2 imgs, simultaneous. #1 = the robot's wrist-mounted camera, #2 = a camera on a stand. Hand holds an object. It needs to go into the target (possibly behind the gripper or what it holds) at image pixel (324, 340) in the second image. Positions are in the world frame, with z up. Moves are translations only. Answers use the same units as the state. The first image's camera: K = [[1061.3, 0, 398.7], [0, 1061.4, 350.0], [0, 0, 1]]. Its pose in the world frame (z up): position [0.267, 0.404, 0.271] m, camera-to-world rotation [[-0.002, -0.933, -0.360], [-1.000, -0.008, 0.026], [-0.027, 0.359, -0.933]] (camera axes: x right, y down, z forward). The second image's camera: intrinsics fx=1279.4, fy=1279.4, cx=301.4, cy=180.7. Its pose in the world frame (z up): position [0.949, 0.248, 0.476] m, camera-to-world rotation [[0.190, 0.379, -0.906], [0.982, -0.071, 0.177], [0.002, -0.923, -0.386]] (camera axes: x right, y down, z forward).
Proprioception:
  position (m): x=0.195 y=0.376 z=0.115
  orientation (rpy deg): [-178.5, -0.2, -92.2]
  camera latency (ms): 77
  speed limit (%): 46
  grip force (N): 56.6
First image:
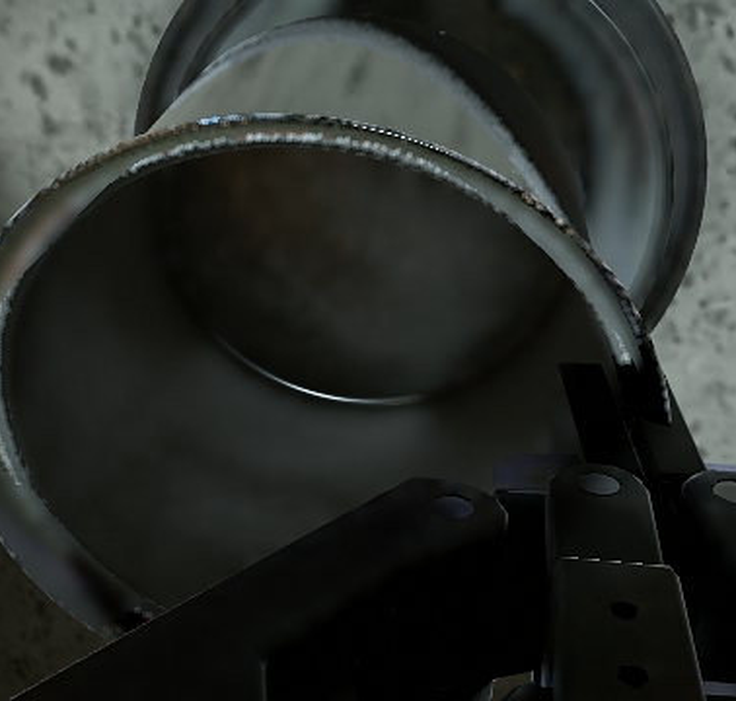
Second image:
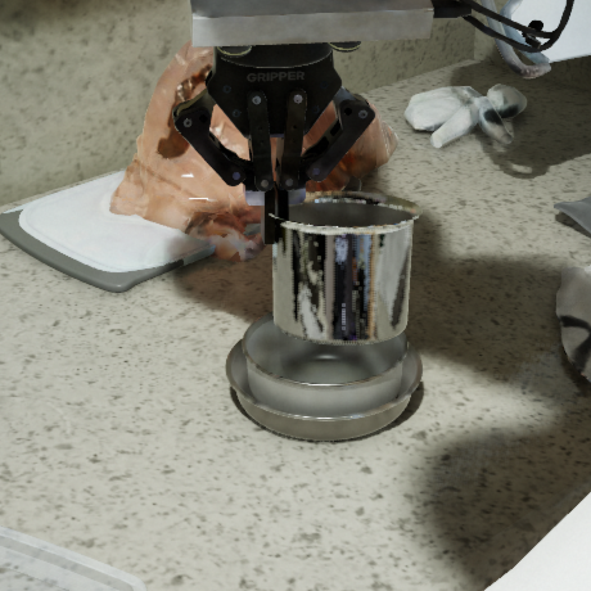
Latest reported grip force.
56.6 N
